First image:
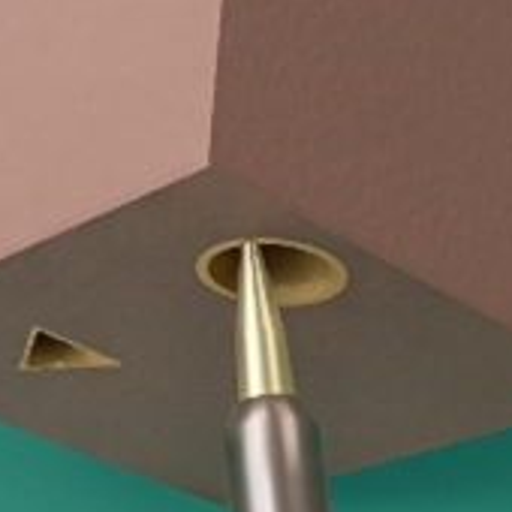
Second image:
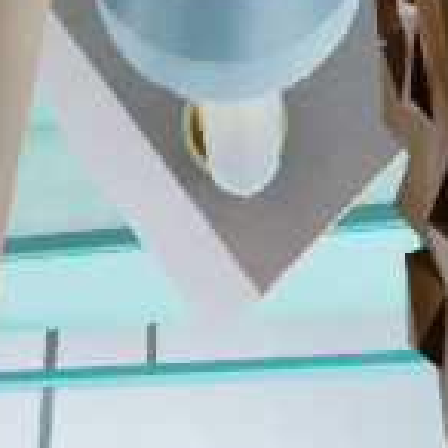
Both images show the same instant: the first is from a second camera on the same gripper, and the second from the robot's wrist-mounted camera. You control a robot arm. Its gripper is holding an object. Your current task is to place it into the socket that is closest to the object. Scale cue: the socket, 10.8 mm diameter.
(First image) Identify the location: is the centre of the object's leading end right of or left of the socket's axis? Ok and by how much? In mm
2 mm left

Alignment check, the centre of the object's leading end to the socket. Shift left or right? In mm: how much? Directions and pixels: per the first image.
2 mm right

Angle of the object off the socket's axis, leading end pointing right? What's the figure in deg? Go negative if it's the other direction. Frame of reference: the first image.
-10

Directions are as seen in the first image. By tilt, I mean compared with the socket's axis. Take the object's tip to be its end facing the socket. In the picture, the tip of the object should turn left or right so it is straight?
right

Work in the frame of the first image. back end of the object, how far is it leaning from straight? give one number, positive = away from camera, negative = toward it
+3°

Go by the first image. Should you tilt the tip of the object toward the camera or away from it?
away

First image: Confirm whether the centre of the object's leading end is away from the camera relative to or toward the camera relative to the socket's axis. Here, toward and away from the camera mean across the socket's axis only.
Toward

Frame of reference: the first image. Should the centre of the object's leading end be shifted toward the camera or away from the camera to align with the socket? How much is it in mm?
7 mm away
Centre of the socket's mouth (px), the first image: (271, 273)
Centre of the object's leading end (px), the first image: (249, 239)
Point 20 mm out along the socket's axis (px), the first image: (254, 499)
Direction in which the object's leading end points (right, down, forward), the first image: [-0.11, -0.98, 0.15]
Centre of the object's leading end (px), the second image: (245, 190)
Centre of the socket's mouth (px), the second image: (235, 122)
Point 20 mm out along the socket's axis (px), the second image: (263, 86)
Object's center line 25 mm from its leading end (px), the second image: (241, 132)
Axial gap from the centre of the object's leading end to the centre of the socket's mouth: 1 mm
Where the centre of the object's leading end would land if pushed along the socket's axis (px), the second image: (244, 191)
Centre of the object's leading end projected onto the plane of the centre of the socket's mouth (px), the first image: (249, 231)

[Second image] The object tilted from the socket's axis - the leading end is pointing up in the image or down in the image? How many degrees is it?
4 deg down

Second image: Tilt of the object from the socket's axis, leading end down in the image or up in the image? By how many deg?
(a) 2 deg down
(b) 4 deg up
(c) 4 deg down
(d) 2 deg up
c

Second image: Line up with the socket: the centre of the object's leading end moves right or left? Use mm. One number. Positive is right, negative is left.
-1

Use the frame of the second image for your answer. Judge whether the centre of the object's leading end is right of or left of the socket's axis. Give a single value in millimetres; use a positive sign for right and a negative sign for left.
1
